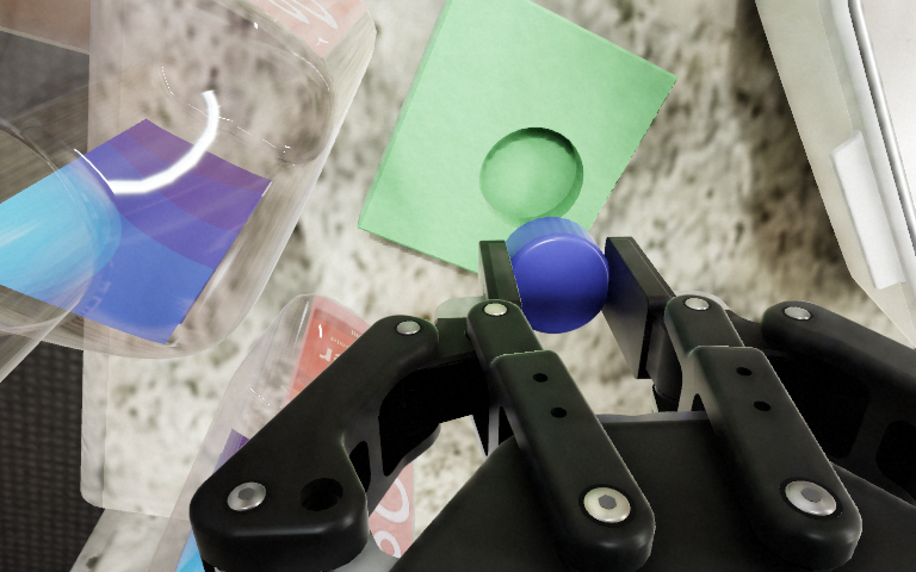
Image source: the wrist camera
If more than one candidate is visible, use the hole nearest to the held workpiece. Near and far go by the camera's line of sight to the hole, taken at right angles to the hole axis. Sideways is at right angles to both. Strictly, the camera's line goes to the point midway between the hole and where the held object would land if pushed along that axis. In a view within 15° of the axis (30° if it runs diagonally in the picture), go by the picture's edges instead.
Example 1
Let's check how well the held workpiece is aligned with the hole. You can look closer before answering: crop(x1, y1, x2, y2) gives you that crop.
crop(340, 60, 690, 410)
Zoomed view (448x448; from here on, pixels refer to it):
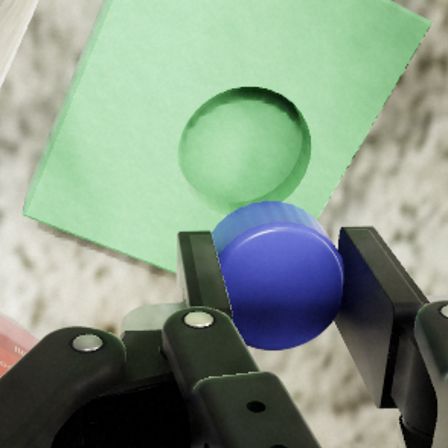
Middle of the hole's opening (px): (244, 153)
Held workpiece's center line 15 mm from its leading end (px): (277, 288)
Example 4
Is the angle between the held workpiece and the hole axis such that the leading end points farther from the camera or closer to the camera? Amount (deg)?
Farther, 7 degrees
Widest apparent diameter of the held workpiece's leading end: 134 px
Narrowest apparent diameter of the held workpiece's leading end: 122 px
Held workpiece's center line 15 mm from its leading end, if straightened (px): (279, 294)
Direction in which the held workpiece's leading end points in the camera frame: [-0.02, -0.37, 0.93]
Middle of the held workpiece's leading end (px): (266, 264)
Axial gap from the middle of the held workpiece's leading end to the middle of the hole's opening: 0.0305 m
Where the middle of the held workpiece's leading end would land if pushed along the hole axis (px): (244, 214)
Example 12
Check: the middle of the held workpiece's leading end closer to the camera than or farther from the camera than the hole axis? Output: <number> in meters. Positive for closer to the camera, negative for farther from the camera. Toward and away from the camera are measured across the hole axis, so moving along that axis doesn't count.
-0.0155
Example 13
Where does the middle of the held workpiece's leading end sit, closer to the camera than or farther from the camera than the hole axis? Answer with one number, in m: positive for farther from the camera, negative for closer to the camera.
+0.0155
